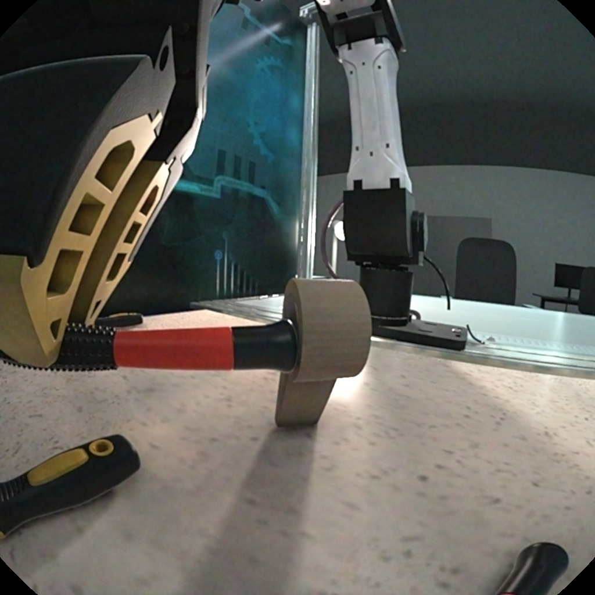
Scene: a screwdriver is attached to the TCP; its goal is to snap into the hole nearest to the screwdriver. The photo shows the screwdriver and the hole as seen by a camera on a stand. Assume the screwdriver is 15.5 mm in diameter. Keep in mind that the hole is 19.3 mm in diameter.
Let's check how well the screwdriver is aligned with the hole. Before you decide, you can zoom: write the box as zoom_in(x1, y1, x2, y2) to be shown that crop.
zoom_in(100, 230, 360, 490)
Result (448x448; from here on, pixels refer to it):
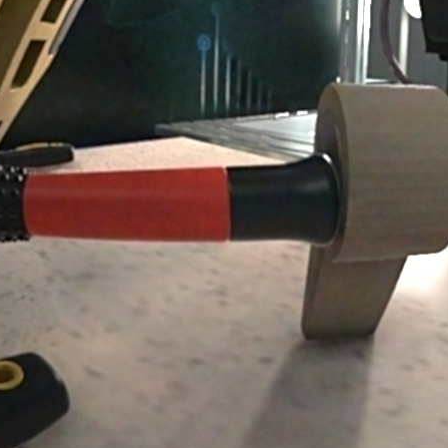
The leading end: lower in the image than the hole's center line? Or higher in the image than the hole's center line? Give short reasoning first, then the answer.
Leading end at (328, 199), hole at (327, 172)
Gap along the axis ≈ 0.8 mm
Pushed straight in, it lands at (333, 199)
Its miss has a component of 27.1 px down in the image
Scale that way ≈ 5.79 px/mm
Offset = 27.1 / 5.79 = 4.7 mm
Answer: Lower
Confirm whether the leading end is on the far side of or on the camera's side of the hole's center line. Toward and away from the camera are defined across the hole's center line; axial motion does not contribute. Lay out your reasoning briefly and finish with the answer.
Leading end at (328, 199), hole at (327, 172)
Gap along the axis ≈ 0.8 mm
Pushed straight in, it lands at (333, 199)
Its miss has a component of 5.3 px towards the camera
Scale that way ≈ 1.2 px/mm
Offset = 5.3 / 1.2 = 4.4 mm
Answer: Camera's side
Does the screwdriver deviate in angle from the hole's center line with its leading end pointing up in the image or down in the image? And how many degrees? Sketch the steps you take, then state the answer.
Leading end at (328, 199)
50 mm back along its center line: (24, 205)
If it were straight, that would be at (36, 195)
The difference has a component of 9.2 px down in the image
At about 6.19 px/mm, that's 9.2 / 6.19 = 1.5 mm
Its rear end leans asin(1.5 / 50) = 2° that way, so its leading end points up in the image
Answer: 2 degrees up
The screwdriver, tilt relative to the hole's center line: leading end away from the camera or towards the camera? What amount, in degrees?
7 degrees away
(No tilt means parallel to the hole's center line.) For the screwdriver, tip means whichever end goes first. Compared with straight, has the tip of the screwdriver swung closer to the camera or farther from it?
farther
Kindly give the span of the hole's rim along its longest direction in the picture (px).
109
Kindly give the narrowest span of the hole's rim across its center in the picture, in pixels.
22
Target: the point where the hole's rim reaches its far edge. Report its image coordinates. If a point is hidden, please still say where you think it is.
(317, 174)
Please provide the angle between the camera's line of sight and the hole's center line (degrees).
78
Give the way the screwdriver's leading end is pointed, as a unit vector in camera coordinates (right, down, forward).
[0.94, 0.00, 0.34]
